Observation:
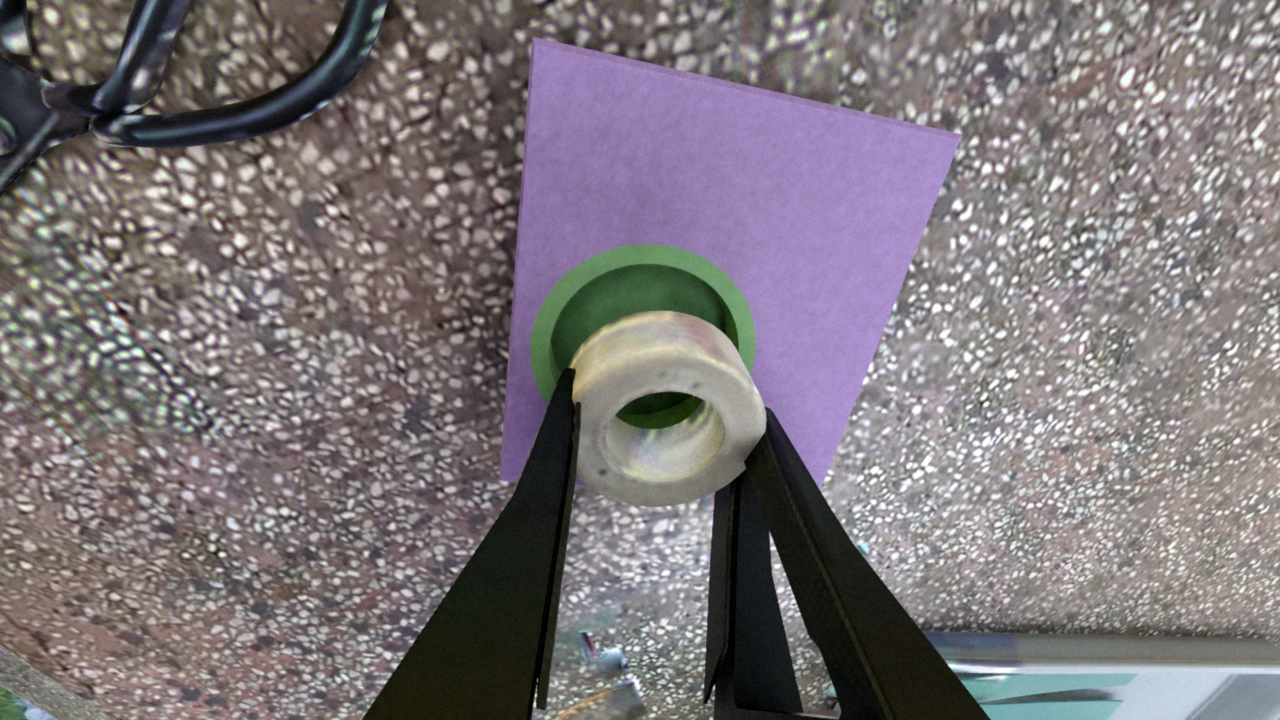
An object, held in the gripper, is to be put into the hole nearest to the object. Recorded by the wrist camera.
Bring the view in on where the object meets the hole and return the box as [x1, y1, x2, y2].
[470, 220, 820, 570]
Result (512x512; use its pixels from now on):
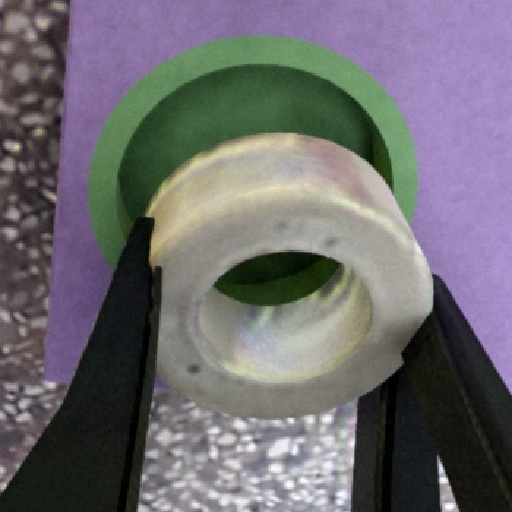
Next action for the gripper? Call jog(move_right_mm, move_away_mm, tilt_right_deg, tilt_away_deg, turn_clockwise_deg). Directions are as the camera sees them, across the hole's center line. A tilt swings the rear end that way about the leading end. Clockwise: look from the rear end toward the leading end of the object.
jog(0.4, -7.2, 4, -7, 0)
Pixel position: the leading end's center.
(270, 247)
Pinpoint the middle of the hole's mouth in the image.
(257, 200)
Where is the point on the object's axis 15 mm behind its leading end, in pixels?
(283, 308)
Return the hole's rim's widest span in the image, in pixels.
278 px
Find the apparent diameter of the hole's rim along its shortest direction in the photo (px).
250 px
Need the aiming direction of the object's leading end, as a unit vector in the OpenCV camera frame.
[-0.09, -0.53, 0.84]
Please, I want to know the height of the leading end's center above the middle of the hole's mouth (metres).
0.003 m
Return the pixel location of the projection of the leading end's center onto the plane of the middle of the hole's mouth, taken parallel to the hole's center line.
(267, 238)
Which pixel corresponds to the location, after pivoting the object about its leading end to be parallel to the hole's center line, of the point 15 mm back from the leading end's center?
(287, 296)
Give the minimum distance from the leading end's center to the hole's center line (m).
0.007 m
